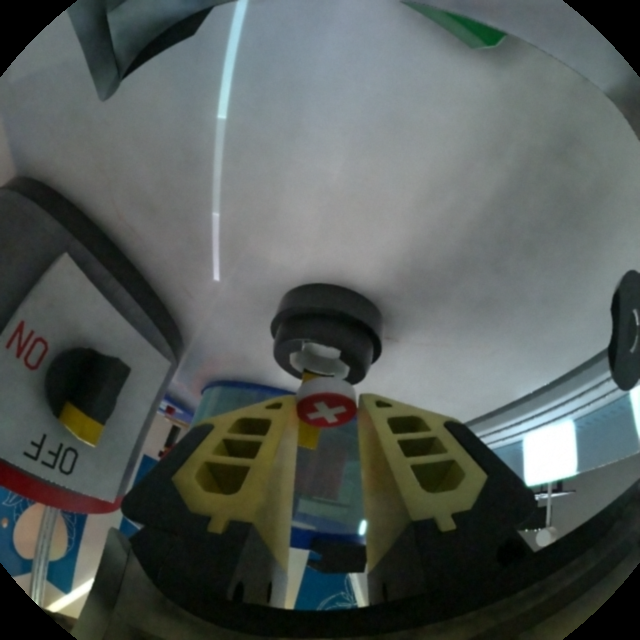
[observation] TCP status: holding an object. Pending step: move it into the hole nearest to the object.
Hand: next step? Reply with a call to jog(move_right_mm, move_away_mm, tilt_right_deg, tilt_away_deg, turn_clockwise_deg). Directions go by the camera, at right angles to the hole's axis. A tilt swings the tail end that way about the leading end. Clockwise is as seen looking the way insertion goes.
jog(-5.7, 8.3, -11, 16, 0)
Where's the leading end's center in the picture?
(326, 394)
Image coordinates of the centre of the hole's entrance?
(318, 365)
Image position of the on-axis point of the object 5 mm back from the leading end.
(326, 406)
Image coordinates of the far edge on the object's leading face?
(323, 410)
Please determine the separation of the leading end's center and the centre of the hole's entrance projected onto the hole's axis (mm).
15.7 mm
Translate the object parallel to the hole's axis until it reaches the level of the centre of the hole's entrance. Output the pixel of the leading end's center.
(334, 359)
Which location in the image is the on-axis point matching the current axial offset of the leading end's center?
(310, 398)
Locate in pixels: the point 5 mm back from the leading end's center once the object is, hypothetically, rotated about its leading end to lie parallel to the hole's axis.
(323, 407)
